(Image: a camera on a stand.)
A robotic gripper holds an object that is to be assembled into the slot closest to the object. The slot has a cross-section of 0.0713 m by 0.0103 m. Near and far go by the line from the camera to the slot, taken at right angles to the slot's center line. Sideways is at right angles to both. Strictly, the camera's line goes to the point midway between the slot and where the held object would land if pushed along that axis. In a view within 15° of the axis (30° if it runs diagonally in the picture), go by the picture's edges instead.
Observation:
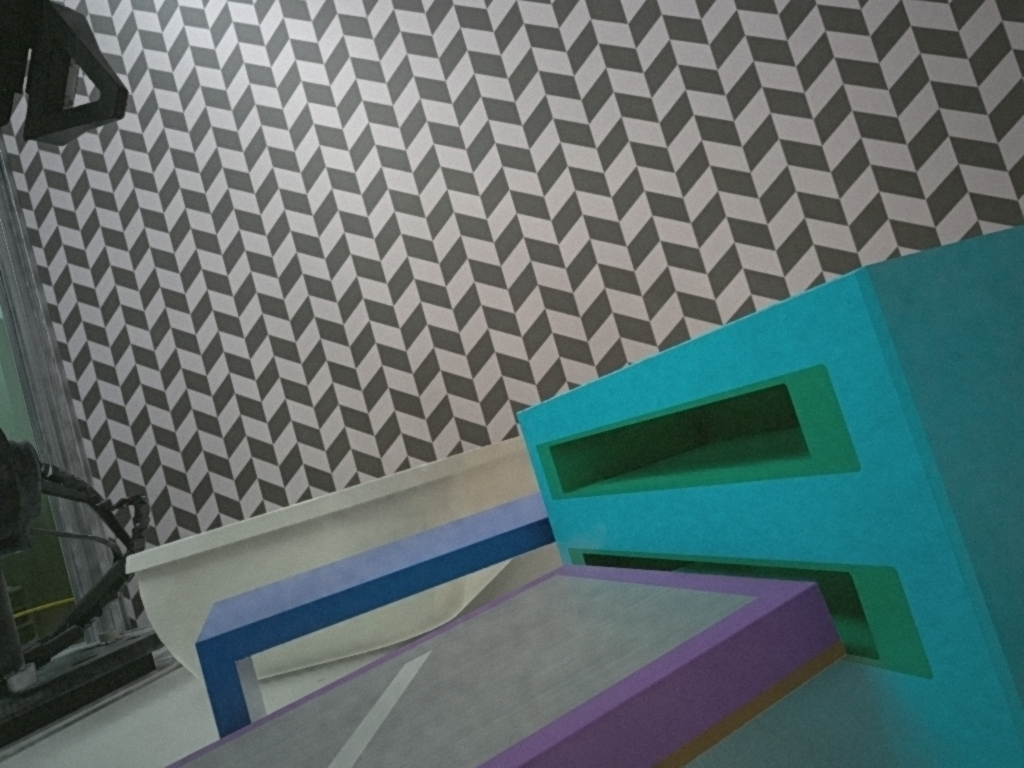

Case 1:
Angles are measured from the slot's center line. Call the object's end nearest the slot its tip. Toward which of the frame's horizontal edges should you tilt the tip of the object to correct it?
Toward the bottom edge
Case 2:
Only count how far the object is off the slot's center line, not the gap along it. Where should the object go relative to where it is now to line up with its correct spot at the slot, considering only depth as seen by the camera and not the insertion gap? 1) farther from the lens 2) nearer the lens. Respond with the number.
2
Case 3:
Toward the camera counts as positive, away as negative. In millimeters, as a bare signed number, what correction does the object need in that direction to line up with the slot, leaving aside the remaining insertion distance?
2.2
